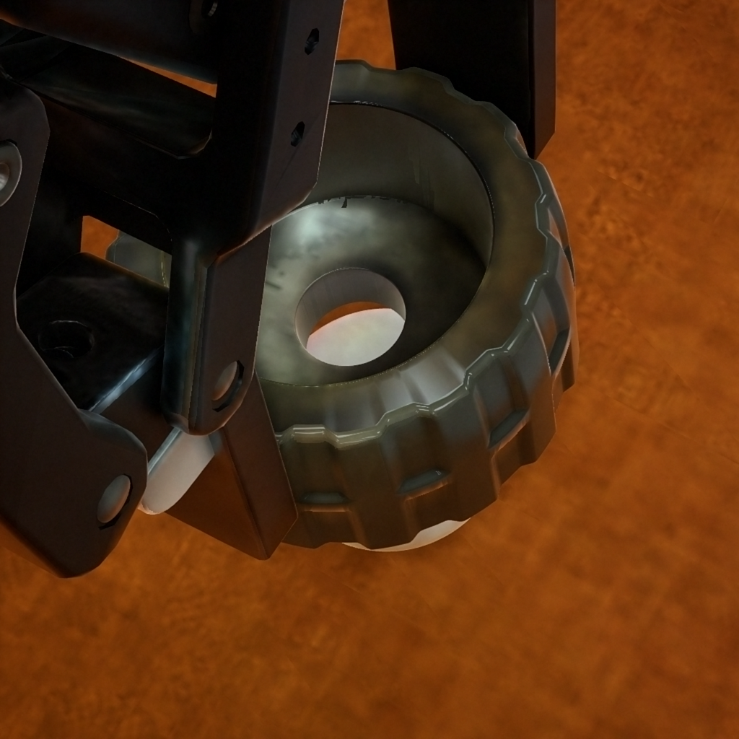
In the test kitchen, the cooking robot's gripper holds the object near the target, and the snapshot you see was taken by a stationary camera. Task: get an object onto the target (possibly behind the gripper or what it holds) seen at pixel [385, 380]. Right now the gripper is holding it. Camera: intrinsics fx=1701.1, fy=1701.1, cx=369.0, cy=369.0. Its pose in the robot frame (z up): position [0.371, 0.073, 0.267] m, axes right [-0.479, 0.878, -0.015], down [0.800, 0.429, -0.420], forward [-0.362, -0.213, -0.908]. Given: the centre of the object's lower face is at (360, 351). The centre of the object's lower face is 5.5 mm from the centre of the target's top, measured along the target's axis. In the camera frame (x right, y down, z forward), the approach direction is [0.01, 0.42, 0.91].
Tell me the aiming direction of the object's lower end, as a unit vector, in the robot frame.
[0.00, 0.14, -0.99]
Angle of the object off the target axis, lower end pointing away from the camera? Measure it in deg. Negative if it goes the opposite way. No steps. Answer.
-4
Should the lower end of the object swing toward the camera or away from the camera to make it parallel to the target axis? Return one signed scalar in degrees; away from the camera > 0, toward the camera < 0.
4
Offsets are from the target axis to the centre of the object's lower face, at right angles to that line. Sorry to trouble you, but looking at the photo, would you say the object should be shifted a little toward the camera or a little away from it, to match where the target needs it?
toward
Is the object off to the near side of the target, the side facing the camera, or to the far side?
far
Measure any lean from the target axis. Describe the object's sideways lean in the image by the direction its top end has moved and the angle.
Left, 7°
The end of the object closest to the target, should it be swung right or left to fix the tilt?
It should be swung left.
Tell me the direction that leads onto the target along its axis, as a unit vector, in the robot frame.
[0.00, 0.00, -1.00]
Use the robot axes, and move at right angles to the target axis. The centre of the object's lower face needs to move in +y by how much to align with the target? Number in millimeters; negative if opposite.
4.1
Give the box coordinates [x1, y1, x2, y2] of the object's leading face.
[149, 171, 579, 552]
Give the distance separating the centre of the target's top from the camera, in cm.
24.1 cm
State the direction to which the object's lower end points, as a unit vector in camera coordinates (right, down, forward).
[0.14, 0.47, 0.87]
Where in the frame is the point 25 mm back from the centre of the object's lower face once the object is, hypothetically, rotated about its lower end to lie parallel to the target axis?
(356, 266)
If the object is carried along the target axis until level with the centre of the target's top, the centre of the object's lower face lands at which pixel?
(360, 368)
